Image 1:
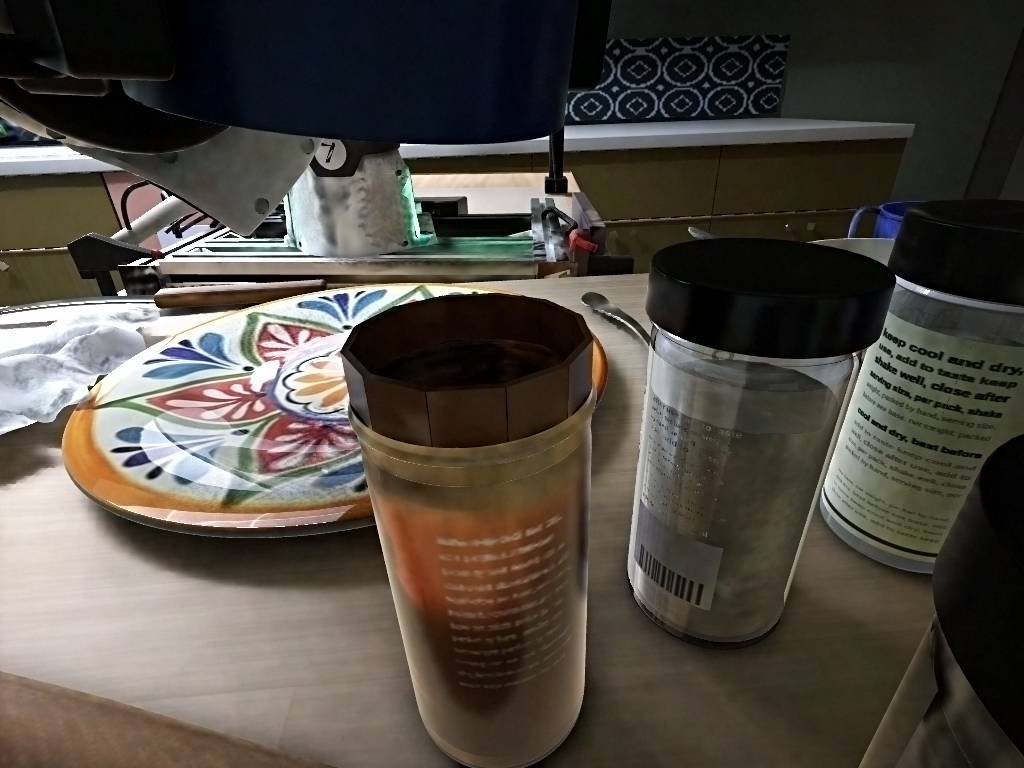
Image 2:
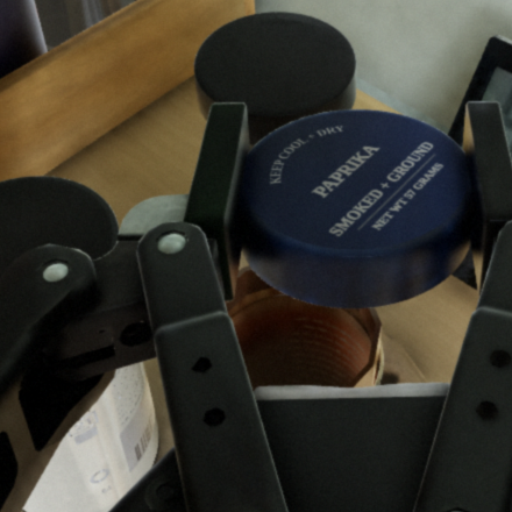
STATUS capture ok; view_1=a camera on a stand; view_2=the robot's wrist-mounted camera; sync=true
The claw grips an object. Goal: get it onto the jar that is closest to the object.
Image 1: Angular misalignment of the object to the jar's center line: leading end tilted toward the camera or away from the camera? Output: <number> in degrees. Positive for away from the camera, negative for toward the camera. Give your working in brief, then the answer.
If it were straight, the object would be seen about 91° from end-on
It's seen about 83° from end-on
Its top leans 91 - 83 = 8° toward the camera, so its leading end points away from the camera
So: 8
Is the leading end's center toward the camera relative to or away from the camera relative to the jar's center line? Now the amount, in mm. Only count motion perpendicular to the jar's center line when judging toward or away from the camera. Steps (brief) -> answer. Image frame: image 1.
Image 1: leading end at (364, 101), jar at (468, 332)
Image 2: leading end at (356, 223), jar at (289, 330)
Let g be the gap along the axis, d the offset away from image 1's camera, and s the offset to the right in image 1
s ≈ -11.4 mm
In image 1 it looks 29.5 mm out along the axis: 0.93 g + 0.38 d + 0.02 s = 29.5
In image 2 it looks 20.8 mm out along the axis: 0.55 g - 0.64 d + 0.53 s = 20.8
Solving: g = 36.3 mm, d = -10.7 mm
So: toward, 10.7 mm
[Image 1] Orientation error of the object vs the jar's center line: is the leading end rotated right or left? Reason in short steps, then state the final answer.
Leading end at (364, 101)
10 mm back along its center line: (360, 3)
If it were straight, that would be at (350, 3)
The difference has a component of 10.2 px right
At about 8.9 px/mm, that's 10.2 / 8.9 = 1.1 mm
Its top leans asin(1.1 / 10) = 6° that way, so its leading end points left
So: left
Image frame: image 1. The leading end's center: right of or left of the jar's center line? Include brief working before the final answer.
Leading end at (364, 101), jar at (468, 332)
Gap along the axis ≈ 36.5 mm
Pushed straight on, it lands at (402, 363)
Its miss has a component of 68.5 px left
Scale that way ≈ 6.02 px/mm
Offset = 68.5 / 6.02 = 11.4 mm
So: left
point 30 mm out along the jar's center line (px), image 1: (454, 147)
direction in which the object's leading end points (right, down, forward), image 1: [-0.10, 0.82, 0.56]
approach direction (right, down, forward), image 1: [0.03, 0.88, 0.47]
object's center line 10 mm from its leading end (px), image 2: (355, 186)
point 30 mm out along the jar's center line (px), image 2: (285, 250)
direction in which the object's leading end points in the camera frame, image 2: [-0.02, 0.86, 0.51]
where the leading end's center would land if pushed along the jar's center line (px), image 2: (353, 321)
